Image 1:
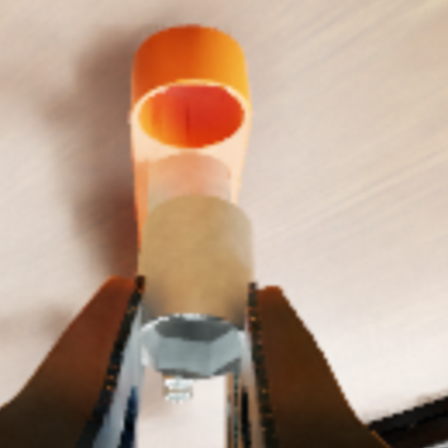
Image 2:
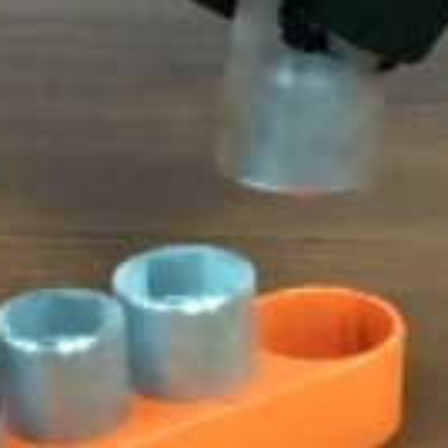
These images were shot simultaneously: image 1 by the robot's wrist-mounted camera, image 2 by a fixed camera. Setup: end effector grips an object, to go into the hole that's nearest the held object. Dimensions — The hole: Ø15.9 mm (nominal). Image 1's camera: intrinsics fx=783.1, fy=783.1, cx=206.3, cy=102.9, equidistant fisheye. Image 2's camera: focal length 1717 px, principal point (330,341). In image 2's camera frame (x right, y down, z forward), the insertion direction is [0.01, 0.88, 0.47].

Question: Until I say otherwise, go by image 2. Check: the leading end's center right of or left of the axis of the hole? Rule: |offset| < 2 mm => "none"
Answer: Left
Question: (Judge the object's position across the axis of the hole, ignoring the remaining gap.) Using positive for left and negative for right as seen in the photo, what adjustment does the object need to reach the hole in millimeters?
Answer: -2.5 mm
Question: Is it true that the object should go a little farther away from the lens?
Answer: Yes
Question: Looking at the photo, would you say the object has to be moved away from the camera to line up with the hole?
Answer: Yes
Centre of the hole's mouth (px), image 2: (319,323)
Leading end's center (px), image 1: (198,231)
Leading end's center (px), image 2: (293,178)
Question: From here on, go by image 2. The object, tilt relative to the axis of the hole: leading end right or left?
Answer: Left
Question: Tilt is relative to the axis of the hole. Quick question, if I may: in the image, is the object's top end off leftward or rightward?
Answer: It is off 8° rightward.
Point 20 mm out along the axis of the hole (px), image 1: (195,232)
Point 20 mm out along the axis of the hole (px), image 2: (317,149)
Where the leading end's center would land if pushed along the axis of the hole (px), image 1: (194,131)
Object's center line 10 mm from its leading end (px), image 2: (306,80)
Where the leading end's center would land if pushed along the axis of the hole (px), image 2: (296,334)
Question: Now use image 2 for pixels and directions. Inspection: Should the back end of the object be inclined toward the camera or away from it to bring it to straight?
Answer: The back end should be inclined 11° toward the camera.
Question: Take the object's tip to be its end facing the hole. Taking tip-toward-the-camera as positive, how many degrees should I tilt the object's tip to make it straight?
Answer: -11 degrees
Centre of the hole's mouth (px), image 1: (191,117)
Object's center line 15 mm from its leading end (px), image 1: (194,314)
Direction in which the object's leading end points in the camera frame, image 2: [-0.14, 0.95, 0.29]
